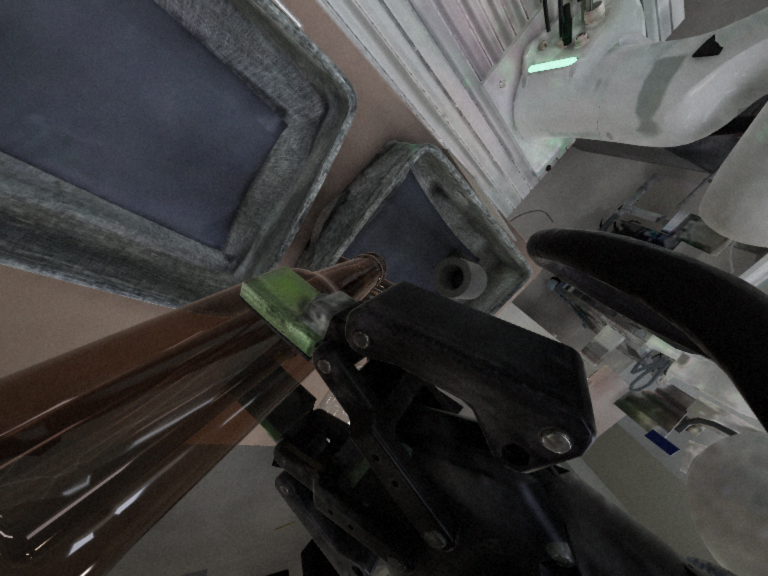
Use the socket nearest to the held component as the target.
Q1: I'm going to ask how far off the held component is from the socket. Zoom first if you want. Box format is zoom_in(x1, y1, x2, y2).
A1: zoom_in(290, 140, 540, 390)
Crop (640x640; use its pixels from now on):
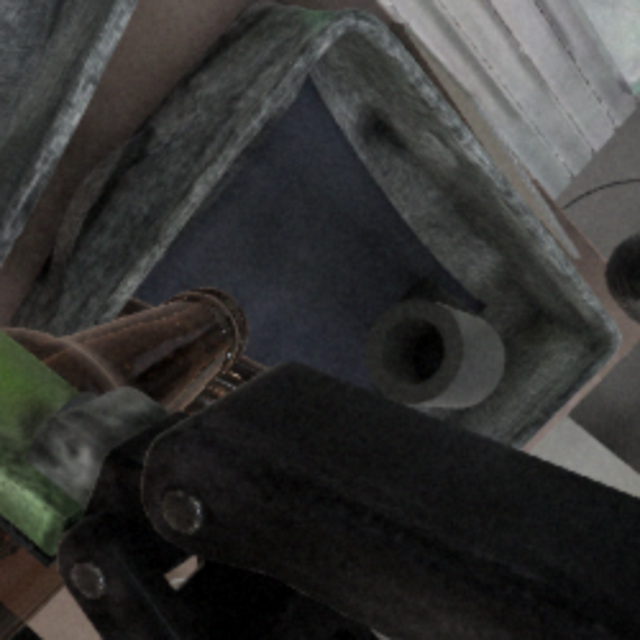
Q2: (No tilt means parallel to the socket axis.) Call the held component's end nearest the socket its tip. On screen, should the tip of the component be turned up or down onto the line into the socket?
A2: down
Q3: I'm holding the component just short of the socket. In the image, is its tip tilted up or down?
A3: Up
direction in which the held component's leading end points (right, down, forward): [0.40, -0.35, 0.85]
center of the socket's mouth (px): [412, 351]
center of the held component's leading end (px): [212, 325]
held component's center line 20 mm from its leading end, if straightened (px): [166, 317]
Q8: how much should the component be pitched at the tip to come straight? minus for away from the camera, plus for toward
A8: +19°
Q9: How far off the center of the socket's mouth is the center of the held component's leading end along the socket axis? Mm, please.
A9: Unclear from this far: probably 150 to 186 mm. A closer look would help.
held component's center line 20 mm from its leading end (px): [182, 345]
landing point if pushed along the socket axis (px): [426, 366]
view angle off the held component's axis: 31°
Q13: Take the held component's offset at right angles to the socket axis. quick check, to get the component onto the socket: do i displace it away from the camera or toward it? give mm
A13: away from the camera, 8.9 mm
